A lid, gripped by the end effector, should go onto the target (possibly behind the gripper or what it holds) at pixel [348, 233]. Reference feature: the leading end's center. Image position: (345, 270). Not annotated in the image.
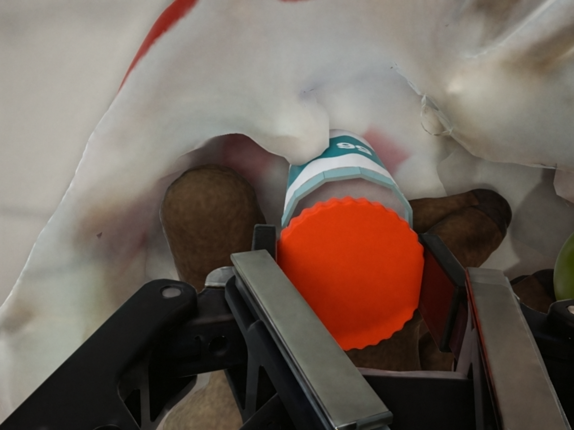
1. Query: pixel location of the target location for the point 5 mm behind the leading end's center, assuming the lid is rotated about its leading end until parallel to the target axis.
(347, 279)

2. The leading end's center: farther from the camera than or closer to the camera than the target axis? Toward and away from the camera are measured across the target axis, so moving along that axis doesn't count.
farther

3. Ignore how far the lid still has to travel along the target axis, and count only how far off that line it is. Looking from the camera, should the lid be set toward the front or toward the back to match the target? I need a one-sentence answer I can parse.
It should be set toward the front.

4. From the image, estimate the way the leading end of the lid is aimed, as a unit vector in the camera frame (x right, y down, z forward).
[-0.04, -0.23, 0.97]

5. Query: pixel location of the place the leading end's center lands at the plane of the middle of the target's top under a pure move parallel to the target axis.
(342, 254)

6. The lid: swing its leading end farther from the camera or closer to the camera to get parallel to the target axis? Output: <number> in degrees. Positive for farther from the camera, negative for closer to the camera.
-16

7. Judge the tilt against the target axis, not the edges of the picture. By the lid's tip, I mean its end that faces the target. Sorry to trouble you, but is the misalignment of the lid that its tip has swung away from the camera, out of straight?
Yes

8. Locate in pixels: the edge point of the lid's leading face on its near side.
(327, 197)

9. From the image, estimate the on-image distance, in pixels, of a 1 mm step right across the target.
2.9

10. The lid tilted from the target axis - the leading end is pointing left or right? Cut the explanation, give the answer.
left

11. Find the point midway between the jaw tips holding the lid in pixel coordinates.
(343, 251)

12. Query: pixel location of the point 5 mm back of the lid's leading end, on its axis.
(347, 275)
